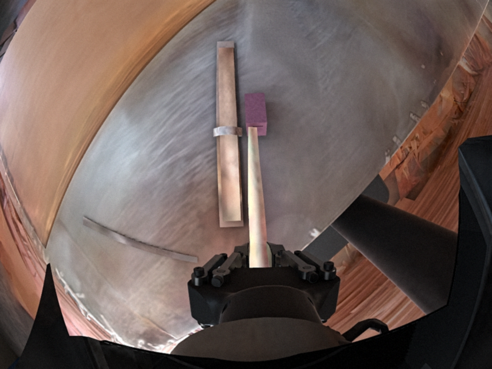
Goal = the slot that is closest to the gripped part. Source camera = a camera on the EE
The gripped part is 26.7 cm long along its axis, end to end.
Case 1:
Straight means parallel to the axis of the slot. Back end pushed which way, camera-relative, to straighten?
Away from the camera.
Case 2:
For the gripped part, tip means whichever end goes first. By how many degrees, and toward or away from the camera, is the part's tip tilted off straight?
9 degrees, away from the camera.
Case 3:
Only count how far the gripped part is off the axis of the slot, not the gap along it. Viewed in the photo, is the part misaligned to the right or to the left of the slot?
Left
